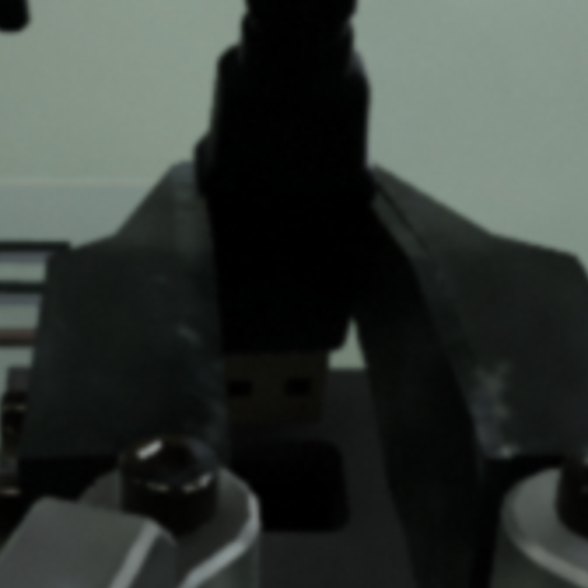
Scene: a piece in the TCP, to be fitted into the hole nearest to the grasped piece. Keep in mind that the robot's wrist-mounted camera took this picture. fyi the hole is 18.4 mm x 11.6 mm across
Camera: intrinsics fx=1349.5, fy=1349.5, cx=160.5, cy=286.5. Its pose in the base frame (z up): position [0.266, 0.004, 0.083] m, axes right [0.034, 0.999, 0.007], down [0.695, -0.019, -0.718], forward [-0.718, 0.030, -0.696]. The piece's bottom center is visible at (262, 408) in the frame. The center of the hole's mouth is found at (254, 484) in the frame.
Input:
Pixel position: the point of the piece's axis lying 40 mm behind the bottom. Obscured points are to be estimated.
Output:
(290, 100)
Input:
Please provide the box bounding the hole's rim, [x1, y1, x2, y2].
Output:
[162, 438, 351, 532]
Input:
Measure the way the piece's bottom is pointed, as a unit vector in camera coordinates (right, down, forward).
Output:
[-0.01, 0.71, 0.70]
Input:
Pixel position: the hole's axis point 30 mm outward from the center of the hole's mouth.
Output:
(273, 265)
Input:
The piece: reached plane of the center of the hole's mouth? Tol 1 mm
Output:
yes
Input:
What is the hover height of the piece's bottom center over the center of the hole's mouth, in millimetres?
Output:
0.1 mm
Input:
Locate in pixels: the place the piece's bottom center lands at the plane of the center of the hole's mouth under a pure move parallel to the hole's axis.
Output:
(262, 408)
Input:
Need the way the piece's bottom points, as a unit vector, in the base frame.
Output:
[-0.01, 0.00, -1.00]
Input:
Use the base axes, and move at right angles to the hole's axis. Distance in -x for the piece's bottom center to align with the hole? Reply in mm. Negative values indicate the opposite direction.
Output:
-9.9
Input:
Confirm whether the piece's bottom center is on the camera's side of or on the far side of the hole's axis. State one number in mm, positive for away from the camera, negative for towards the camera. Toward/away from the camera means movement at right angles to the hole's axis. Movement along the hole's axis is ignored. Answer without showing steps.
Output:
10.0
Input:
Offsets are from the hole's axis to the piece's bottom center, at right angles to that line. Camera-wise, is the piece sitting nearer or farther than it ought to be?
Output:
farther
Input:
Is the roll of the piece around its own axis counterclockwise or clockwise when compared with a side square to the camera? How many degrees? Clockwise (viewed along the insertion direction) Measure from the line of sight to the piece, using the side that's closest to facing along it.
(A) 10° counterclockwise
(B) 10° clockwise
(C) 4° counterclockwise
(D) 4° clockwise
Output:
A
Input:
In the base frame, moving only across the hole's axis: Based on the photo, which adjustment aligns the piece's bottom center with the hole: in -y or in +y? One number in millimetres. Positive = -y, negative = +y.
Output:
1.7
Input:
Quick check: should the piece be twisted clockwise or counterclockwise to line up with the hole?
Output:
clockwise
